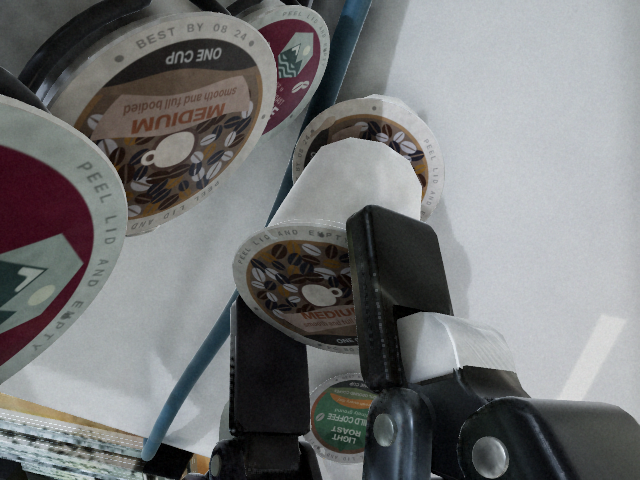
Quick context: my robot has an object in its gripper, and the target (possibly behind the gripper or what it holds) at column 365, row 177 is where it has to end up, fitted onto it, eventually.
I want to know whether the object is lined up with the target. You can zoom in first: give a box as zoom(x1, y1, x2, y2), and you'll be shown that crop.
zoom(210, 0, 580, 370)
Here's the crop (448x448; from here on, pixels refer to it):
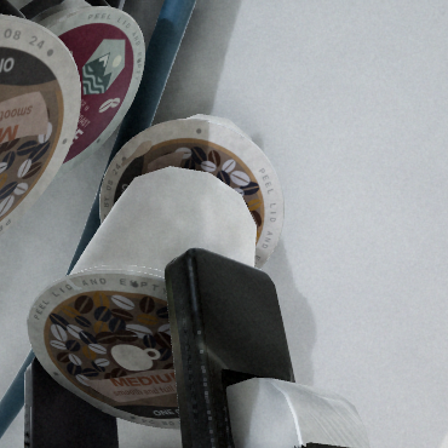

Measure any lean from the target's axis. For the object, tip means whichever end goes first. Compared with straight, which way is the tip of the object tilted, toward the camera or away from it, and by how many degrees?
Toward the camera, 19.0°
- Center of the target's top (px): (188, 214)
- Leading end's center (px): (184, 225)
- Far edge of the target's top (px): (162, 292)
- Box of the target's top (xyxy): [98, 121, 283, 296]
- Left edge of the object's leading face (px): (117, 204)
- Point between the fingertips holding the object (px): (135, 313)
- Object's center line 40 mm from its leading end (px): (146, 342)
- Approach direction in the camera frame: [0.19, -0.45, 0.87]
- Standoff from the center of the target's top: 8 mm
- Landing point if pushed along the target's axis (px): (188, 214)
